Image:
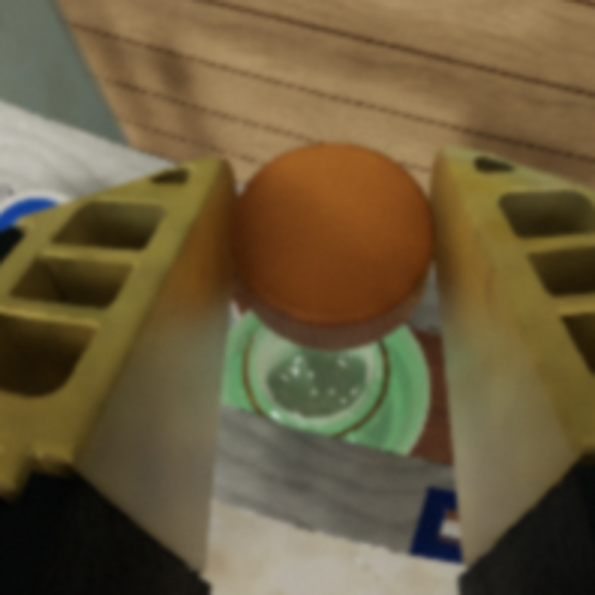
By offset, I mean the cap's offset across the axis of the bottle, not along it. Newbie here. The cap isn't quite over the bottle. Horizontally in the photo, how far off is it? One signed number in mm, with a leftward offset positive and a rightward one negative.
-3 mm
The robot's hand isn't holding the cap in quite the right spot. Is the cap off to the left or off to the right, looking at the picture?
It's off to the right.
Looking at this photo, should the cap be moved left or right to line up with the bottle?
It should be moved left.
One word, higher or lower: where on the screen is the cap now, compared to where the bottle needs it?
higher
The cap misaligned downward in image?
No
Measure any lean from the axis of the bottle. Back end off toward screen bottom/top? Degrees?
Toward screen top, 7°
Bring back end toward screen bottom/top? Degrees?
Toward screen bottom, 7°
